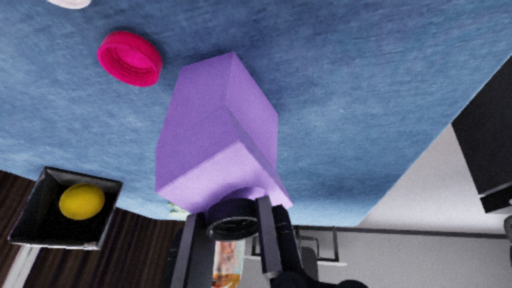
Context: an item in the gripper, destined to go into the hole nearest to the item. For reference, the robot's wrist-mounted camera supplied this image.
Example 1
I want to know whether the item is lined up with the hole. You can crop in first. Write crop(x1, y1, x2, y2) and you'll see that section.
crop(140, 128, 300, 288)
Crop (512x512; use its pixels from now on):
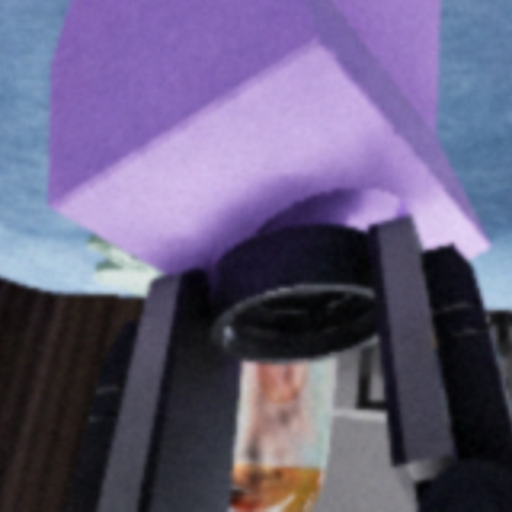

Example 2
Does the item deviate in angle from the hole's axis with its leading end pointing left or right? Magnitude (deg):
right, 10 deg

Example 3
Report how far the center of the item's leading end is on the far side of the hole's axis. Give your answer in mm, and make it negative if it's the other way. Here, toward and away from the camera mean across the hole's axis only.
-3

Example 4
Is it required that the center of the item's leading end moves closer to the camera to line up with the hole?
no

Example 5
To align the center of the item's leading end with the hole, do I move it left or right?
right

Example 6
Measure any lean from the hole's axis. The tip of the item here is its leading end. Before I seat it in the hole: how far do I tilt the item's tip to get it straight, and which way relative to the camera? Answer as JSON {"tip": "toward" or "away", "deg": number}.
{"tip": "away", "deg": 5}
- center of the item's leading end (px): [301, 265]
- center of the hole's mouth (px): [330, 247]
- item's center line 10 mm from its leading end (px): [306, 325]
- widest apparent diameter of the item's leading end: 181 px
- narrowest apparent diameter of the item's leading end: 83 px
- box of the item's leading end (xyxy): [210, 219, 389, 304]
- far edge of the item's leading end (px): [315, 301]
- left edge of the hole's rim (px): [244, 276]
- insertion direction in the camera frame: [-0.30, -0.63, 0.72]
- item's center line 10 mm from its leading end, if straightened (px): [316, 320]
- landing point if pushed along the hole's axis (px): [296, 248]
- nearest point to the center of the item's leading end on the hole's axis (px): [335, 263]
